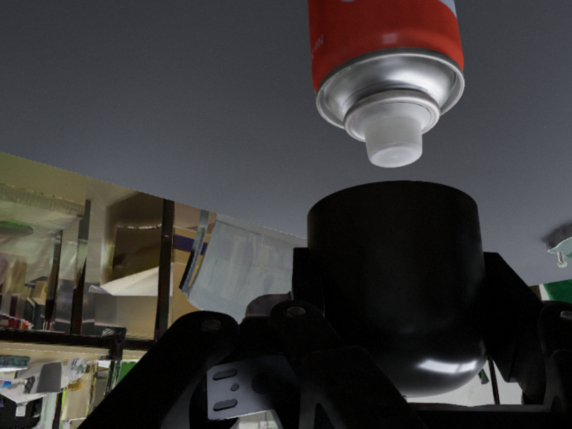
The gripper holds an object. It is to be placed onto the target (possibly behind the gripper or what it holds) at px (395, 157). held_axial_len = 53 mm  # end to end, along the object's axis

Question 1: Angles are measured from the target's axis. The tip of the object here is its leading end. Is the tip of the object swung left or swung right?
It's swung right.
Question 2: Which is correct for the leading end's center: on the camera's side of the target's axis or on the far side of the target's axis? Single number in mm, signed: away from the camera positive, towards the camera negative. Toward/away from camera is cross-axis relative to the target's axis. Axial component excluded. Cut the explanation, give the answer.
-3.8
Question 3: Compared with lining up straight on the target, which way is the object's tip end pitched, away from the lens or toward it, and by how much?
Away from the lens, 4°
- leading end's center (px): [390, 217]
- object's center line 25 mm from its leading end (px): [395, 296]
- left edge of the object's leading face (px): [308, 223]
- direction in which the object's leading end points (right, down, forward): [0.02, -0.92, 0.40]
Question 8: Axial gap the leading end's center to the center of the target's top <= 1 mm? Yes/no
no
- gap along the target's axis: 22.1 mm
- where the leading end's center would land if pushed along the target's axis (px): [383, 154]
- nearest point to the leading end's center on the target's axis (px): [402, 220]
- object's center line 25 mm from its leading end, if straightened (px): [398, 297]
